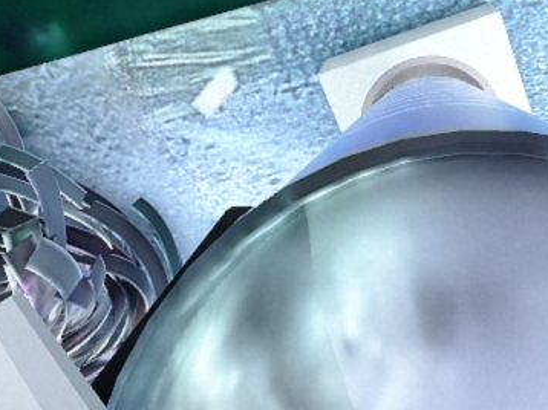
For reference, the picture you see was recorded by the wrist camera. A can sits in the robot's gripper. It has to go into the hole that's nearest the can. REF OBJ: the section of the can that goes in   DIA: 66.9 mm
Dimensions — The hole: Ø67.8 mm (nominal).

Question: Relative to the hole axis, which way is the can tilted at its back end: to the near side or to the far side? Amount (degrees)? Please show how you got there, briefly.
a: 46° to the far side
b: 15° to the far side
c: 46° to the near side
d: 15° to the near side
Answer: If it were straight, the can would be seen about 26° from end-on
It's seen about 11° from end-on
Its back end leans 26 - 11 = 15° to the near side, so its leading end points to the far side
=> d
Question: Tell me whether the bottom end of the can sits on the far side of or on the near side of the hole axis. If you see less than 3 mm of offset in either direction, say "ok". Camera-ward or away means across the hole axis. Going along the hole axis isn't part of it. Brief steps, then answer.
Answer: Leading end at (434, 154), hole at (431, 124)
Gap along the axis ≈ 52.8 mm
Pushed straight in, it lands at (429, 109)
Its miss has a component of 14.6 px to the near side
Scale that way ≈ 1.75 px/mm
Offset = 14.6 / 1.75 = 8.3 mm
=> near side
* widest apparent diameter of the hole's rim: 126 px
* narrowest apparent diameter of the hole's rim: 118 px
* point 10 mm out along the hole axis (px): (432, 131)
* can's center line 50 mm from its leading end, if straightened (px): (443, 223)
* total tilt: 15°
